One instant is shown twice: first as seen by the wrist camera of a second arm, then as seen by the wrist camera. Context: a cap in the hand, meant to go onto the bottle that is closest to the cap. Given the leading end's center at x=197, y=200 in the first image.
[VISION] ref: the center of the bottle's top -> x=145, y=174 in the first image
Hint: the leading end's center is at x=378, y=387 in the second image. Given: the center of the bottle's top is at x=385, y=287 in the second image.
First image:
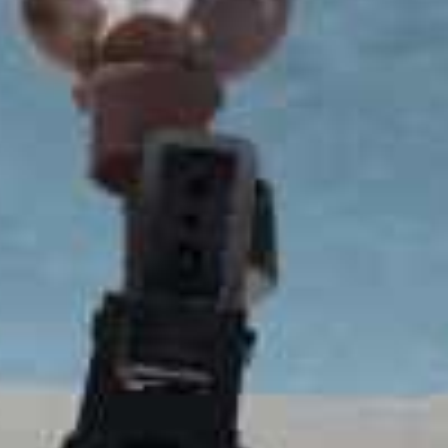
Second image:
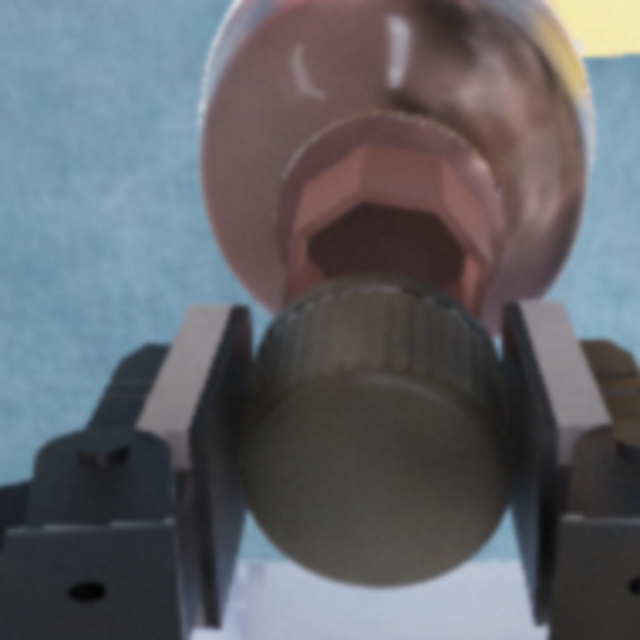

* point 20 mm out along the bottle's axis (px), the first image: x=140, y=265
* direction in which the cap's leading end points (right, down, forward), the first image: [-0.03, -0.86, 0.50]
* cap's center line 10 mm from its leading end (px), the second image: x=377, y=436
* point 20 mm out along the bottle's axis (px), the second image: x=381, y=368
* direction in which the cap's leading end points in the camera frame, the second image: [-0.02, -0.35, 0.94]
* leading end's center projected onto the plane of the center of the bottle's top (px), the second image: x=379, y=368
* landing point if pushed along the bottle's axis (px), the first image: x=197, y=179
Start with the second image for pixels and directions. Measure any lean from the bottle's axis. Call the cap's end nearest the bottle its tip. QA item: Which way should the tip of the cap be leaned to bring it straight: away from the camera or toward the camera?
The tip should be leaned 4° away from the camera.
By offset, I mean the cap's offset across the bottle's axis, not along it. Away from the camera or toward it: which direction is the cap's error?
Away from the camera.
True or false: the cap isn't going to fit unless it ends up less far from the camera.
True
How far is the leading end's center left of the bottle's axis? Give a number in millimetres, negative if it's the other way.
0
